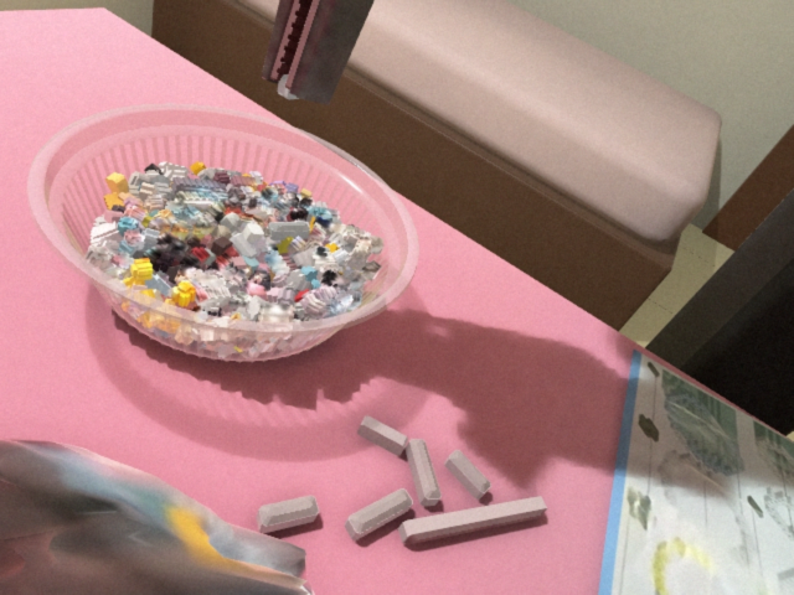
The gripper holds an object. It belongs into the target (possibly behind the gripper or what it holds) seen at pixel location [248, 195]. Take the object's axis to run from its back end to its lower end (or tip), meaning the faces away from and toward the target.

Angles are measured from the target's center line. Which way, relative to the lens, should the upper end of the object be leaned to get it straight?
Toward the lens

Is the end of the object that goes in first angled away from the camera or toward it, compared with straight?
toward

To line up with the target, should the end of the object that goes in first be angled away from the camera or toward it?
away

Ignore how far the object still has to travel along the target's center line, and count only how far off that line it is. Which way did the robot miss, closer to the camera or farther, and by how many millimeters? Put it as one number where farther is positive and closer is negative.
+2.6 mm

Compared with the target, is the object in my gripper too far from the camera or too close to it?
It's too far from the camera.

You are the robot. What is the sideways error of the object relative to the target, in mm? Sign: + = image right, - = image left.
+11.3 mm
